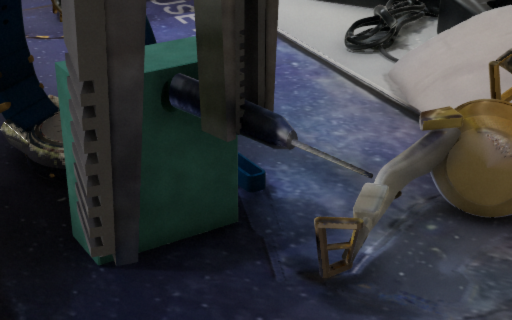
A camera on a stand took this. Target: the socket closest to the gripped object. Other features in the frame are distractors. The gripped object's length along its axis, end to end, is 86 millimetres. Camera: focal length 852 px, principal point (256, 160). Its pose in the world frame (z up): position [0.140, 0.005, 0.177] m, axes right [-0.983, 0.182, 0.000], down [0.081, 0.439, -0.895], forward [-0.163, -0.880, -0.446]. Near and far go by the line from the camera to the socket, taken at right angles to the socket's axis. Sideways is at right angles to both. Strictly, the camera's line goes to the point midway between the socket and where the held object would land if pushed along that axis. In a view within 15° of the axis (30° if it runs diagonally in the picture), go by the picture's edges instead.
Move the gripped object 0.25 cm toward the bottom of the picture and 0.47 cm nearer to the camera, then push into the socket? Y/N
No. That move goes the wrong way. Swing the gripped object's rear end 8° toward the bottom of the picture and 9° nearer to the camera, pivoting on its leading end. Move the gripped object 0.25 cm toward the bottom of the picture and 0.47 cm further from the camera. Then slide it straight in.

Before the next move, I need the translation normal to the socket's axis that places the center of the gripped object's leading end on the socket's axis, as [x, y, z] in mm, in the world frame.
[-1.7, -0.7, -5.0]

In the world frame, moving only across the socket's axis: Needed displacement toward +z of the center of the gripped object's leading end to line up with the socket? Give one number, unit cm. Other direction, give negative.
-0.50

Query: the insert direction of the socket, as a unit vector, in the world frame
[0.38, -0.93, 0.00]
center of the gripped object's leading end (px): (177, 89)
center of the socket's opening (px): (172, 95)
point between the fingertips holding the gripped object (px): (237, 124)
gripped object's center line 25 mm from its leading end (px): (226, 110)
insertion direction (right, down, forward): [-0.54, -0.38, 0.75]
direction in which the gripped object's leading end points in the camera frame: [-0.70, -0.32, 0.64]
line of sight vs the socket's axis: 34°
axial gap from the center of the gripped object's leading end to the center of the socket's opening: 0.78 cm
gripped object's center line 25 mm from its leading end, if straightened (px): (213, 114)
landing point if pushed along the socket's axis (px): (166, 82)
